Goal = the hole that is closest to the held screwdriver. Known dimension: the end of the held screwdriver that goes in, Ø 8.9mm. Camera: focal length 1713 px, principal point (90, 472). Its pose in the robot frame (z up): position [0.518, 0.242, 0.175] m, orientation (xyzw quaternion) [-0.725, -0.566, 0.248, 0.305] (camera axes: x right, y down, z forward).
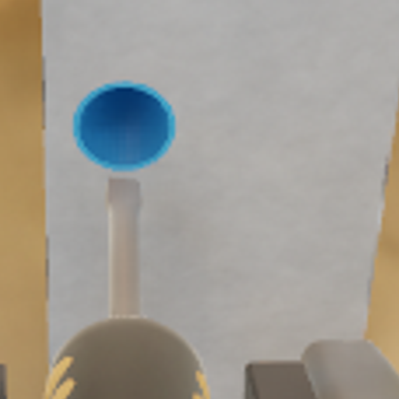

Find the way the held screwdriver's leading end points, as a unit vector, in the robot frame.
[-0.95, 0.24, -0.20]
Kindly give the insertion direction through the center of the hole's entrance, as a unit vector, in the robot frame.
[-0.97, 0.26, 0.00]
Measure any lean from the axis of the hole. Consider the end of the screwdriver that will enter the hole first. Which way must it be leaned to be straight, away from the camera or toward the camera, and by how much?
Toward the camera, 11°
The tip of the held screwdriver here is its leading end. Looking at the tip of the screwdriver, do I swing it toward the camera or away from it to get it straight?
Toward
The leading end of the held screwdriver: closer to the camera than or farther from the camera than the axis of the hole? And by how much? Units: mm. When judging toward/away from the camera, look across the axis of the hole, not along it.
2.0 mm closer
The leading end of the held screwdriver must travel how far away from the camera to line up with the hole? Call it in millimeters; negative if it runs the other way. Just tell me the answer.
2.0
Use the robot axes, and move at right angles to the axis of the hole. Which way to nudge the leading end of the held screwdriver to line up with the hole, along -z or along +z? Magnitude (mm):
2.0 mm -z
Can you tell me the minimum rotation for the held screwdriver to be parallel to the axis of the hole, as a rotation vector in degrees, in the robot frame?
[3, 11, -1]
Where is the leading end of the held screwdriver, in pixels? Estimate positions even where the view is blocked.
(123, 181)
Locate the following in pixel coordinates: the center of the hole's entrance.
(124, 127)
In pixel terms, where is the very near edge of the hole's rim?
(124, 87)
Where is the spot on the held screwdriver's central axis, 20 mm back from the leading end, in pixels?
(125, 268)
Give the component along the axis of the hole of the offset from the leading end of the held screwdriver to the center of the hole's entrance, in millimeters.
13.1
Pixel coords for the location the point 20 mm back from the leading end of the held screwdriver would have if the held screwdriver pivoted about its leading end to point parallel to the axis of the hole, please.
(122, 305)
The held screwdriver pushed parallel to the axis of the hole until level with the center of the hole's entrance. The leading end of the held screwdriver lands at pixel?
(124, 111)
